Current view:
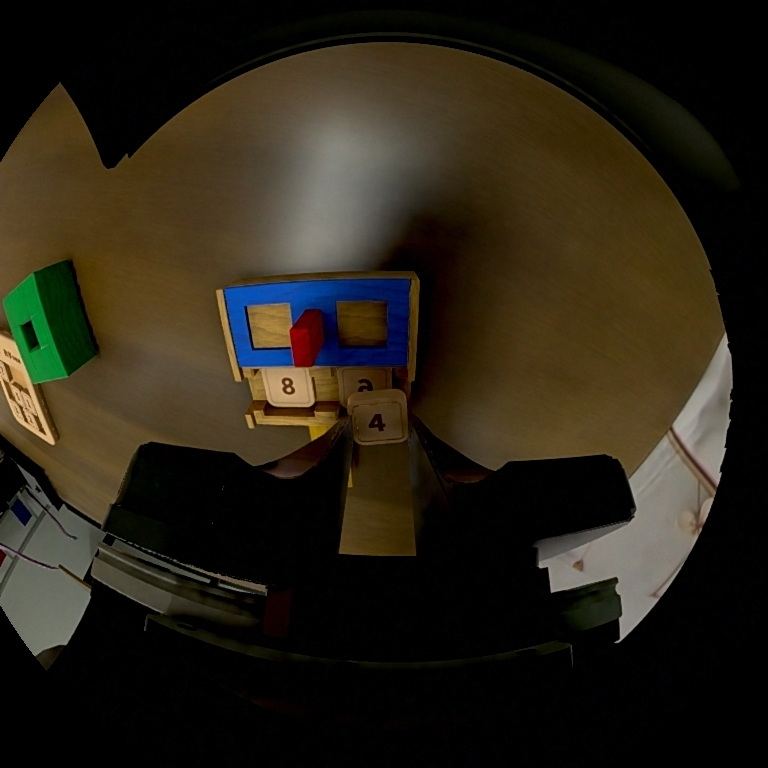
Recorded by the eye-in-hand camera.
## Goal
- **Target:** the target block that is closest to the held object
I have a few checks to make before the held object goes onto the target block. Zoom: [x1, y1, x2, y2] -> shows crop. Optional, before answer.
[290, 300, 440, 450]
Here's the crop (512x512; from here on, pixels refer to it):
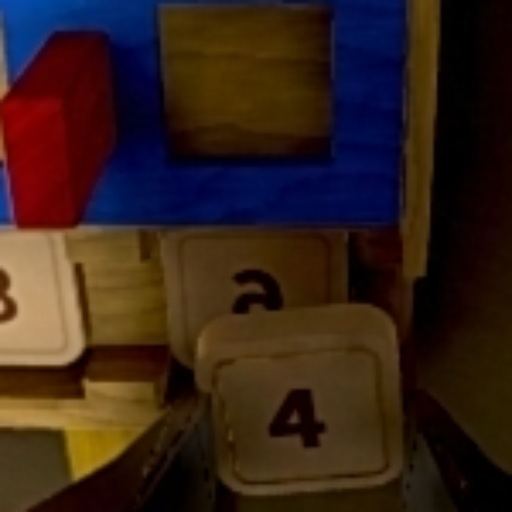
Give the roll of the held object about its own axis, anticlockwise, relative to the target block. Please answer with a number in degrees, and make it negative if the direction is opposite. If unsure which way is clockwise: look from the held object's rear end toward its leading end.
+7
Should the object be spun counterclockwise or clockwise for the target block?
Clockwise
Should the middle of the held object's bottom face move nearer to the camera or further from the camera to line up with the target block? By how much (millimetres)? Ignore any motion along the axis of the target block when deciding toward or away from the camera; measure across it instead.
7 mm nearer
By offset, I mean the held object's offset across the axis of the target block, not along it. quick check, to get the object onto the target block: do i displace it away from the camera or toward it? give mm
toward the camera, 7 mm
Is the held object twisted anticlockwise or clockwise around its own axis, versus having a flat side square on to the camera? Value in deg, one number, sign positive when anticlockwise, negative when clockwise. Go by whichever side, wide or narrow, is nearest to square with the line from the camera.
+9
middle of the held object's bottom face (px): (304, 387)
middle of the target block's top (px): (255, 299)
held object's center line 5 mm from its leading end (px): (303, 408)
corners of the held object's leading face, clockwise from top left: (192, 316), (392, 297), (407, 452), (226, 467)
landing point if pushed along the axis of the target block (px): (305, 339)
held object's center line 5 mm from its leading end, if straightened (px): (304, 408)
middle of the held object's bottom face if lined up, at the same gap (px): (251, 346)
